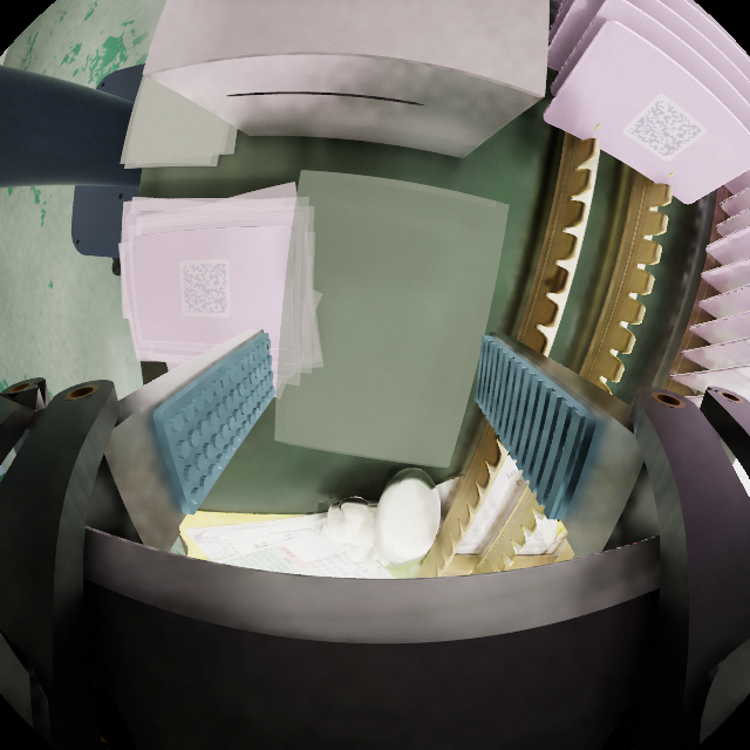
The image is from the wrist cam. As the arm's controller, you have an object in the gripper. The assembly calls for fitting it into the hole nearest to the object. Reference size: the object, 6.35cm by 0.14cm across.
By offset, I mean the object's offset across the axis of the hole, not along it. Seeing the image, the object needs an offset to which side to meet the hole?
The left

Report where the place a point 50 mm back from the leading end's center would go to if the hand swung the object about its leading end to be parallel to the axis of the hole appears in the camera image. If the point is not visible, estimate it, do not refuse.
(380, 339)

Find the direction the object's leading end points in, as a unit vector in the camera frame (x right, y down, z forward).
[0.15, -0.93, -0.33]

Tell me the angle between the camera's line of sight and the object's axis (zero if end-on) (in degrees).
76 degrees

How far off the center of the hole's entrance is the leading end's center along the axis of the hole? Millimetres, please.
26 mm

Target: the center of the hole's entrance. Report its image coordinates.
(319, 93)

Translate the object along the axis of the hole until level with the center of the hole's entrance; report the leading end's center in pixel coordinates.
(418, 104)

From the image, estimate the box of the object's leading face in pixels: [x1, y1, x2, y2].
[300, 170, 509, 204]

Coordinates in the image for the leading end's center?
(406, 181)

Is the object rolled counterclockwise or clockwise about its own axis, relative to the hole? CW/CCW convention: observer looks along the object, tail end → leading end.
counterclockwise

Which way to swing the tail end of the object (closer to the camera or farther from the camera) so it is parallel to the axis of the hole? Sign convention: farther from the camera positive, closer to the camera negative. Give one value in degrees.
5

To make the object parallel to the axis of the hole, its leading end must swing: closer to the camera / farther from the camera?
closer

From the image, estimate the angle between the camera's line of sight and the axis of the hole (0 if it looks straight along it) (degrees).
68 degrees
